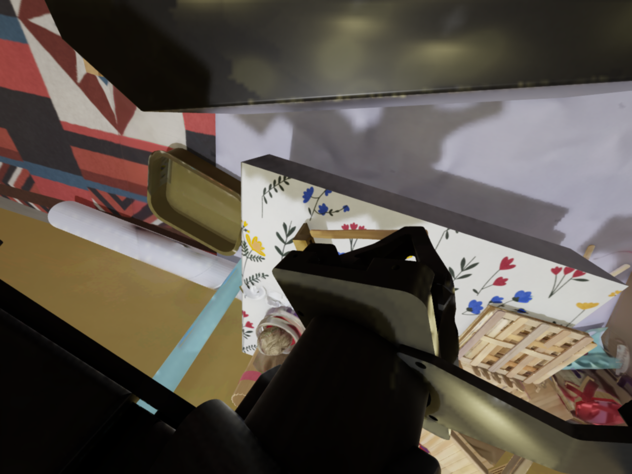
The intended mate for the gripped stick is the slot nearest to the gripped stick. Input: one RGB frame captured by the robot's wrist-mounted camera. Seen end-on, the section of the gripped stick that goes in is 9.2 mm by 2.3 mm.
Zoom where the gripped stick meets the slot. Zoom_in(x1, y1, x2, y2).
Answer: zoom_in(260, 190, 360, 290)
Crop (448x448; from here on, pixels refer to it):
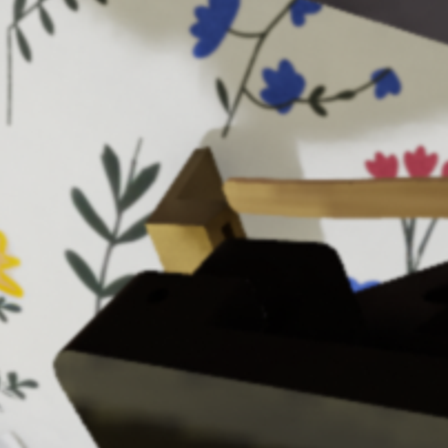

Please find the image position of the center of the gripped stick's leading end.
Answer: (228, 195)

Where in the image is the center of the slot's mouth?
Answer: (231, 242)

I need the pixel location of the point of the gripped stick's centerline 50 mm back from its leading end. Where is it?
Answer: (413, 197)

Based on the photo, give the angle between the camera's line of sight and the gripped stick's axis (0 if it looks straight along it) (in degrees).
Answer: 49°

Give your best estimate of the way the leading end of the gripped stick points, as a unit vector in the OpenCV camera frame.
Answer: [-0.77, -0.02, 0.64]

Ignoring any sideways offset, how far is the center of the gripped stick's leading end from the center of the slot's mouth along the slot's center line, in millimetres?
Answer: 13.3 mm

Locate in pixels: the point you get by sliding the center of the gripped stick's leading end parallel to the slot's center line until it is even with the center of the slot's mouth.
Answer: (188, 195)

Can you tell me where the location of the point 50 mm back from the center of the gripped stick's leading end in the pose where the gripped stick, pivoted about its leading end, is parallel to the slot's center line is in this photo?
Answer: (412, 197)

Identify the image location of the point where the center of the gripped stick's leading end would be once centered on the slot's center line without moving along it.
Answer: (271, 244)

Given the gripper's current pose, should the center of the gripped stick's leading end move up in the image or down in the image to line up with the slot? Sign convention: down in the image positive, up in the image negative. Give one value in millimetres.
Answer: +11.5

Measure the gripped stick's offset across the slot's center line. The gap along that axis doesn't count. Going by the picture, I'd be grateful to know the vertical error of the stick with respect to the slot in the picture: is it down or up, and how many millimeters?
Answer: Up, 11.5 mm

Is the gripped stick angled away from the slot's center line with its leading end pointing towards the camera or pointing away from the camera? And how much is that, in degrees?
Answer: 0°

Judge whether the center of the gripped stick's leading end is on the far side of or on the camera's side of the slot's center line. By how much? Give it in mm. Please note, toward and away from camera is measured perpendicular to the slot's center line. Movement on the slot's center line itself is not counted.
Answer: Camera's side, 16.8 mm

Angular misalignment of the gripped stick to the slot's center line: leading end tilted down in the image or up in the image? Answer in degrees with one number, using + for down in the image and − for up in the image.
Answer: 0

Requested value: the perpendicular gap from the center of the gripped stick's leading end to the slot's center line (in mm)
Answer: 20.3 mm
